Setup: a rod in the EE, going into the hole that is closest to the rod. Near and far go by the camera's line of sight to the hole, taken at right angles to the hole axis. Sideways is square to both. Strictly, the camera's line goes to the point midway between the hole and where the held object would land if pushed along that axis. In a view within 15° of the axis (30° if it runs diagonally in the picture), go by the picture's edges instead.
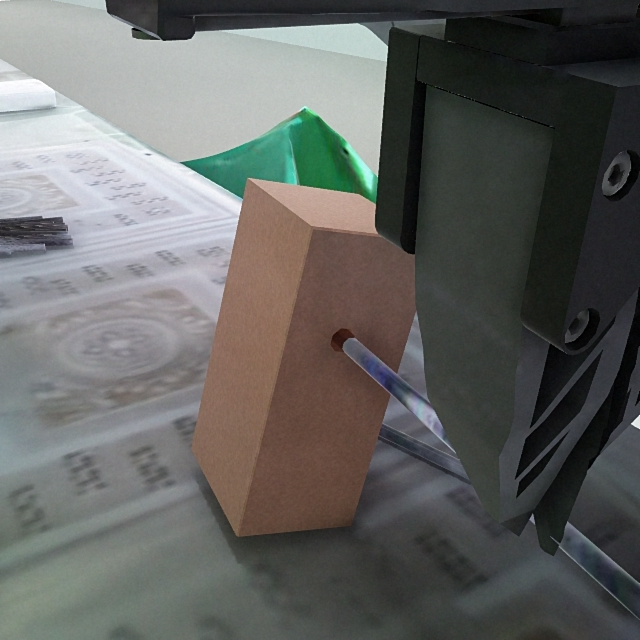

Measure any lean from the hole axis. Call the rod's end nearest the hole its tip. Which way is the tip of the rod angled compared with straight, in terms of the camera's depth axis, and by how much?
Toward the camera, 5.4°

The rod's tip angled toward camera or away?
toward

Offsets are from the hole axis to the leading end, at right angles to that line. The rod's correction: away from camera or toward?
Toward the camera.

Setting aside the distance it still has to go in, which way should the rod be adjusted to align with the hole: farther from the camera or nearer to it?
Nearer
